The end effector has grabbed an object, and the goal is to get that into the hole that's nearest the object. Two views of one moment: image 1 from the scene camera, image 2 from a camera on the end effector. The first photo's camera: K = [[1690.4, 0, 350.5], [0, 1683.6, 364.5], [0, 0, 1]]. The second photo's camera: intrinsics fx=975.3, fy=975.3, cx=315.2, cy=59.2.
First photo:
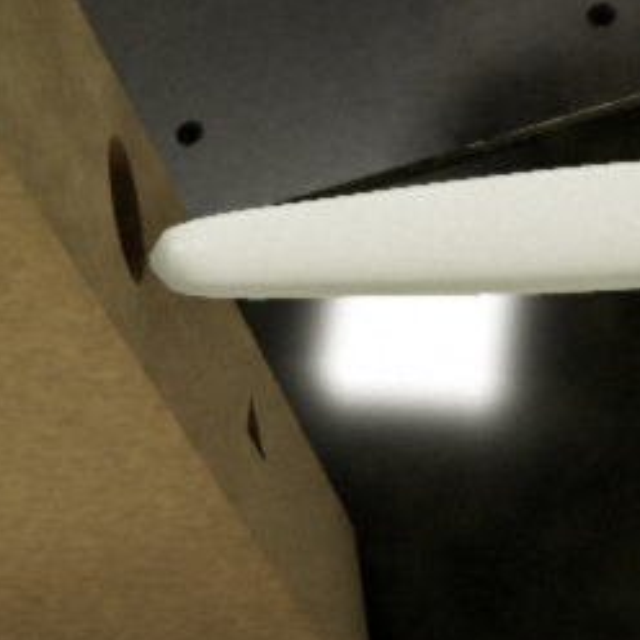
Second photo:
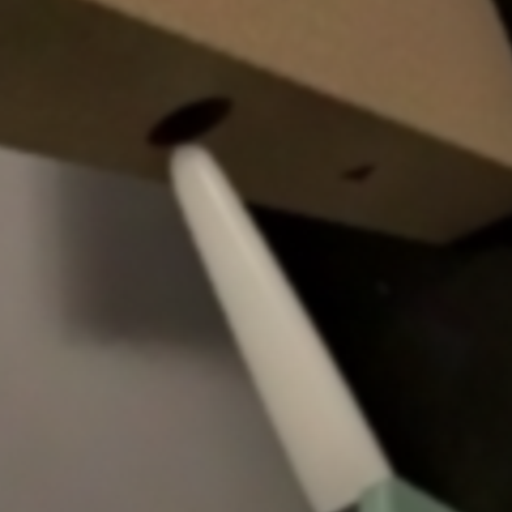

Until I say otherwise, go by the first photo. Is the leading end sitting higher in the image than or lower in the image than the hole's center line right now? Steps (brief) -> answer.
Leading end at (149, 261), hole at (126, 208)
Gap along the axis ≈ 1.0 mm
Pushed straight in, it lands at (139, 264)
Its miss has a component of 57.6 px toward the bottom of the picture
Scale that way ≈ 11.83 px/mm
Offset = 57.6 / 11.83 = 4.9 mm
So: Lower
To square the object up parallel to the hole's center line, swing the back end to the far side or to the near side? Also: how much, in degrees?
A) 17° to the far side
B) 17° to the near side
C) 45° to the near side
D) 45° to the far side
B
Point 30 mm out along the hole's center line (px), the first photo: (472, 126)
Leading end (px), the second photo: (181, 146)
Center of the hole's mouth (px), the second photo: (189, 122)
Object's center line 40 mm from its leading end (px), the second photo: (322, 430)
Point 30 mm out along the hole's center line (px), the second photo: (239, 353)
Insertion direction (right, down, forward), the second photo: [-0.25, -0.85, 0.46]
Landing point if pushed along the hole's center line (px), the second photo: (179, 140)
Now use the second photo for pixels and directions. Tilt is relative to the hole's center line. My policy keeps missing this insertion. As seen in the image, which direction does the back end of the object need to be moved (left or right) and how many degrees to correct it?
Left, 14 degrees
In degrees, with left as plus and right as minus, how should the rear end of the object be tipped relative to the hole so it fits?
+14°
